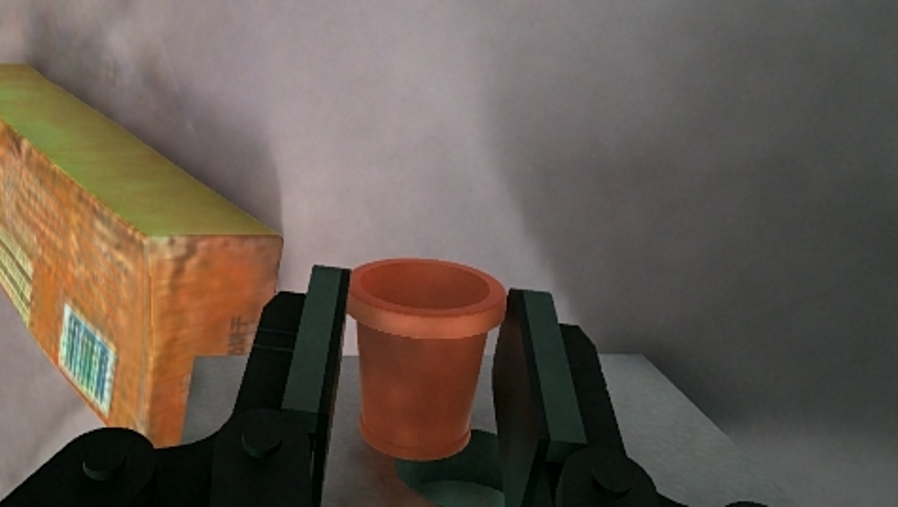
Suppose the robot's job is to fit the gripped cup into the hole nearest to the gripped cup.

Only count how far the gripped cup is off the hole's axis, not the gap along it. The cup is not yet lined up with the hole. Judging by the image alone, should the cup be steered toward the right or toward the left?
Toward the right
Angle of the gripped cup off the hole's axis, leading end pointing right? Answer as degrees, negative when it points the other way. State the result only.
0
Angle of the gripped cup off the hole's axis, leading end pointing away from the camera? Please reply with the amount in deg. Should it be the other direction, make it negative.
1
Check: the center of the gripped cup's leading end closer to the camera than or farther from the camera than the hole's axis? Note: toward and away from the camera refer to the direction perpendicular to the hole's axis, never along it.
farther
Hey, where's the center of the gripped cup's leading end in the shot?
(414, 430)
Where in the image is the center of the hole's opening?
(469, 466)
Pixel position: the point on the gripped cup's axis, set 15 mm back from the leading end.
(419, 357)
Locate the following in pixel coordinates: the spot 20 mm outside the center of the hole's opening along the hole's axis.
(478, 363)
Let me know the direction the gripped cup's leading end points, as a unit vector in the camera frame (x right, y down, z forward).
[-0.05, 0.97, 0.22]
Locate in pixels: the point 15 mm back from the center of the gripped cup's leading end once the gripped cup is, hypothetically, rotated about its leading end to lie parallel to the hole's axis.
(420, 357)
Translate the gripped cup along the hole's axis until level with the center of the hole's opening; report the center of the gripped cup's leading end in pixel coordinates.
(413, 439)
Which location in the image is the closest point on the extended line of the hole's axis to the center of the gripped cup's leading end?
(469, 456)
